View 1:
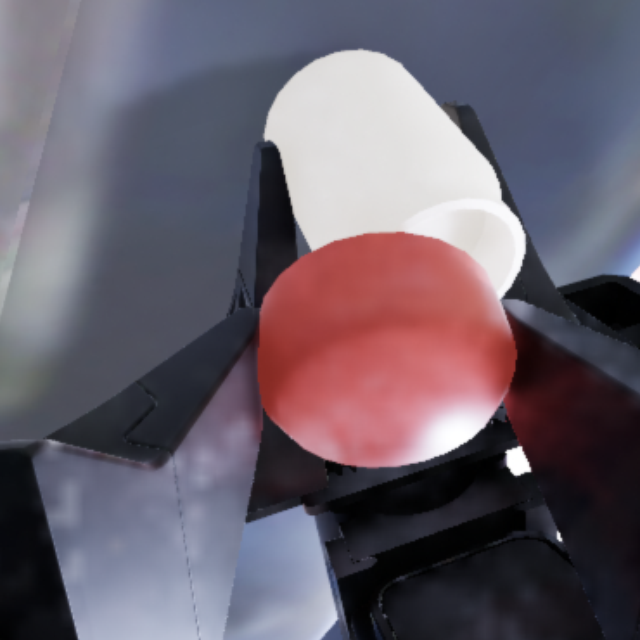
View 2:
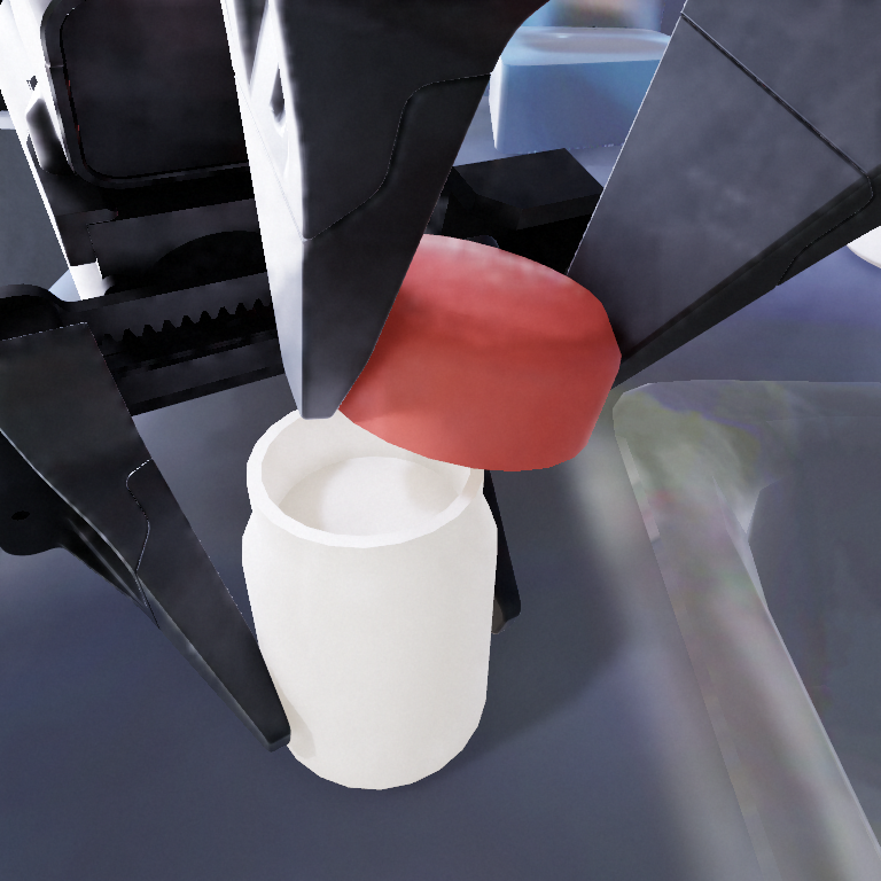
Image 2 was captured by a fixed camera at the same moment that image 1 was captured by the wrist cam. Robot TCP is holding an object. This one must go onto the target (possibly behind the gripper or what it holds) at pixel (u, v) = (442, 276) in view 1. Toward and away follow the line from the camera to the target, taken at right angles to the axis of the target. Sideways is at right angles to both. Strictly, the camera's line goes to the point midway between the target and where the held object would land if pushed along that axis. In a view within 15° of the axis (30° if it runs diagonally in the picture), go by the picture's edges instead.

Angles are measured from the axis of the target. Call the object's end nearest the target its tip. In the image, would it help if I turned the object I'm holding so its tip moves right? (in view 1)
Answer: No
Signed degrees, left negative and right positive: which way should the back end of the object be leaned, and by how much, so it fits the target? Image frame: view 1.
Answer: +13°
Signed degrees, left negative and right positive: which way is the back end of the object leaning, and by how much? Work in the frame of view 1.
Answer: -13°
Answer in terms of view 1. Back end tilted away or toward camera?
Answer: toward
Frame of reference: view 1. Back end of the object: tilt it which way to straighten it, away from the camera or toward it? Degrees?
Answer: Away from the camera, 6°
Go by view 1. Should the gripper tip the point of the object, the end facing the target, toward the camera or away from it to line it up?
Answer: Toward the camera
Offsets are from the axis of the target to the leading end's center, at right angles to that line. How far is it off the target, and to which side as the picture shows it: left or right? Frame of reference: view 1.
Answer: 14.5 mm to the left
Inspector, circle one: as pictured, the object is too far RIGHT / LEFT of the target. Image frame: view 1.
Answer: Left
